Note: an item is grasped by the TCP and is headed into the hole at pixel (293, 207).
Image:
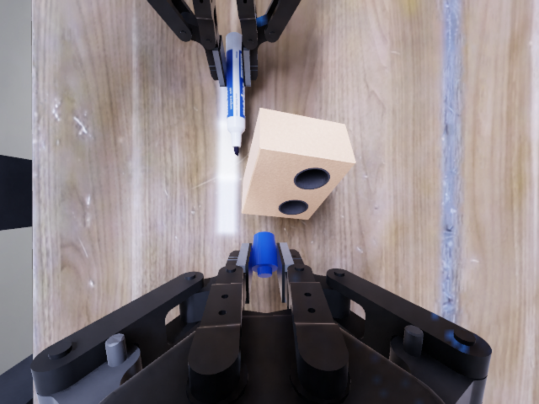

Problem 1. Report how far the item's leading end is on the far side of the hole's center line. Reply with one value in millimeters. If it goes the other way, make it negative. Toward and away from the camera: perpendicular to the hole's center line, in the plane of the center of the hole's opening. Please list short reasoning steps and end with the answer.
Leading end at [264, 236], hole at [293, 207]
Gap along the axis ≈ 25.9 mm
Pushed straight in, it lands at [263, 205]
Its miss has a component of 3.6 px to the near side
Scale that way ≈ 0.64 px/mm
Offset = 3.6 / 0.64 = 5.6 mm
Final answer: -5.6

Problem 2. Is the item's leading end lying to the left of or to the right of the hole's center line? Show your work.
Leading end at [264, 236], hole at [293, 207]
Gap along the axis ≈ 25.9 mm
Pushed straight in, it lands at [263, 205]
Its miss has a component of 29.2 px left
Scale that way ≈ 1.27 px/mm
Offset = 29.2 / 1.27 = 23.0 mm
Final answer: Left

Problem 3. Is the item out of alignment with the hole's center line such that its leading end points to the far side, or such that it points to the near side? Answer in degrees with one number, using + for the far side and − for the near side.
4
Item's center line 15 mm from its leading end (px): [264, 256]
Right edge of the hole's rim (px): [306, 207]
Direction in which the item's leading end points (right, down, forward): [-0.03, -0.82, 0.58]
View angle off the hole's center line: 60 degrees
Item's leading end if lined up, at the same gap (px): [295, 238]
